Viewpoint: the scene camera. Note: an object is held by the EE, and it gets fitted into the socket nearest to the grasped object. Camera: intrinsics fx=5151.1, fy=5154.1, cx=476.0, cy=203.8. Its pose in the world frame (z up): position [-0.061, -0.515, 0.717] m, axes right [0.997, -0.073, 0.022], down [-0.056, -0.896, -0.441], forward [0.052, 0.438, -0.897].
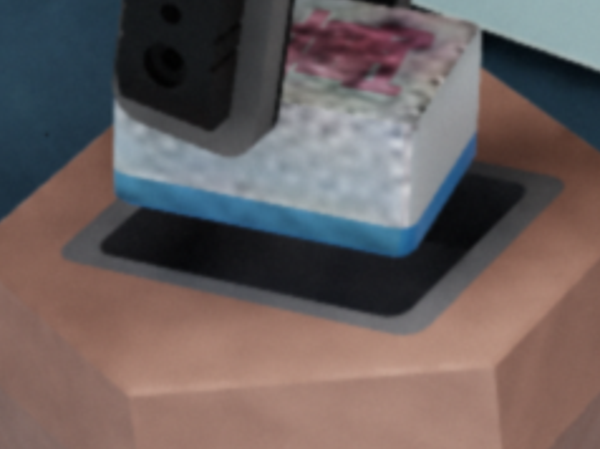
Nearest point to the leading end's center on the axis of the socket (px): (309, 193)

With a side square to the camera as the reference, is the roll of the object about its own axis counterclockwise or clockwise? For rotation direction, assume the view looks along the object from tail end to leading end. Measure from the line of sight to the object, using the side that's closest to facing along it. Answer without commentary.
Clockwise
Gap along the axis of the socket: 4 mm

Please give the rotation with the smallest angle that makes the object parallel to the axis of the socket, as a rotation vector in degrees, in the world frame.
[0, -6, 4]
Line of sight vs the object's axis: 60°

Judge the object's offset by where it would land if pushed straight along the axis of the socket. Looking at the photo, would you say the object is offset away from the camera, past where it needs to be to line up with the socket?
Yes

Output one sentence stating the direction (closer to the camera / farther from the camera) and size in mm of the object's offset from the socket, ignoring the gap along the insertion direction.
The object is 4 mm farther from the camera.
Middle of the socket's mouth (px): (312, 219)
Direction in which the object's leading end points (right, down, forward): [-0.04, 0.87, 0.50]
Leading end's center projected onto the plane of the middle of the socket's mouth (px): (298, 205)
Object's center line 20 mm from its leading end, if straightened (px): (281, 52)

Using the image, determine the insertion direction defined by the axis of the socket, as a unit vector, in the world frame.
[0.06, -0.56, -0.82]
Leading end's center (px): (296, 179)

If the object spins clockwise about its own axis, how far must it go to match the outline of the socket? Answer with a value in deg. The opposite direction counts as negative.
12

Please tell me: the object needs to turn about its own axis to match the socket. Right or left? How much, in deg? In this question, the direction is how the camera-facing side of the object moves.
Left, 12°

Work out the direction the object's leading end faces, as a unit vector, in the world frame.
[-0.07, -0.56, -0.83]
